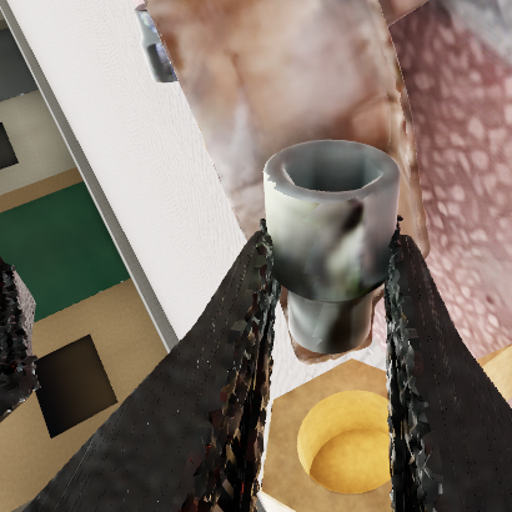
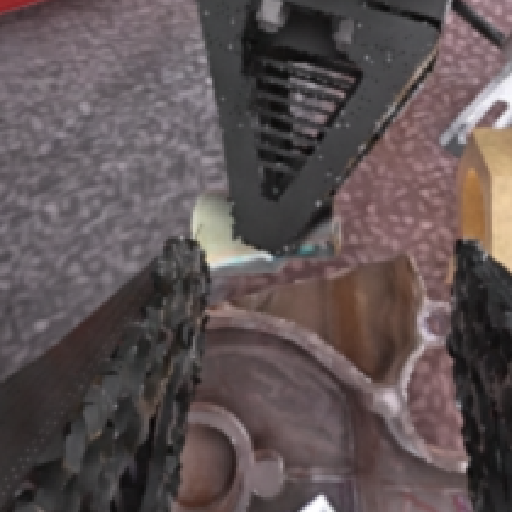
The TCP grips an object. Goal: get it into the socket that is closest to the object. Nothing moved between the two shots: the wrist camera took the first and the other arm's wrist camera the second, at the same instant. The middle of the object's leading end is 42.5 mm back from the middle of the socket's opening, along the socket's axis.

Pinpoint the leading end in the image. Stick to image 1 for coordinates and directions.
(329, 325)
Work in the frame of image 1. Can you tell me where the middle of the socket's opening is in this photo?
(352, 437)
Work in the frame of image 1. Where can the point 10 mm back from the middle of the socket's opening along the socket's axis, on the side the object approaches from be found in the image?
(347, 415)
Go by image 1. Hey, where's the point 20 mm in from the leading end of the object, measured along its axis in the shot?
(330, 258)
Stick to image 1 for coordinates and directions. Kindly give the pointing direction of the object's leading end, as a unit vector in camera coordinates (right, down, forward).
[0.00, 0.85, 0.53]
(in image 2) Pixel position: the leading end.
(336, 227)
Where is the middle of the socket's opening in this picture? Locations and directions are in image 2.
(472, 219)
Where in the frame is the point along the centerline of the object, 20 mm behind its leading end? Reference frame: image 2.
(274, 229)
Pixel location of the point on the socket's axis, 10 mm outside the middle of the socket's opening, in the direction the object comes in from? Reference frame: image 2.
(440, 219)
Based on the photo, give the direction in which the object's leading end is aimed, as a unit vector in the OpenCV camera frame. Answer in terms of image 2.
[0.99, -0.06, -0.16]
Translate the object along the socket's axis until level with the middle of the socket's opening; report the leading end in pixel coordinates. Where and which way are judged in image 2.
(472, 226)
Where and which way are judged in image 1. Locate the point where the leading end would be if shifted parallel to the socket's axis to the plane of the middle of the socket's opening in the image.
(350, 430)
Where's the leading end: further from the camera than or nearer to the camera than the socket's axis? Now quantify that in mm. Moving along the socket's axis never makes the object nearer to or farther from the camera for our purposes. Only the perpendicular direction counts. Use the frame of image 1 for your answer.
2.3 mm further
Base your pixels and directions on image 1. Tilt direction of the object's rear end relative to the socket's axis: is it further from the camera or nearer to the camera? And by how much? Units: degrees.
1 degree further
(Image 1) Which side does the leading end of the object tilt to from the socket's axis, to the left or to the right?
Left
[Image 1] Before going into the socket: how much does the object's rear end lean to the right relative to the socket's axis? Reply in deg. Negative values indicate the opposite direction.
9
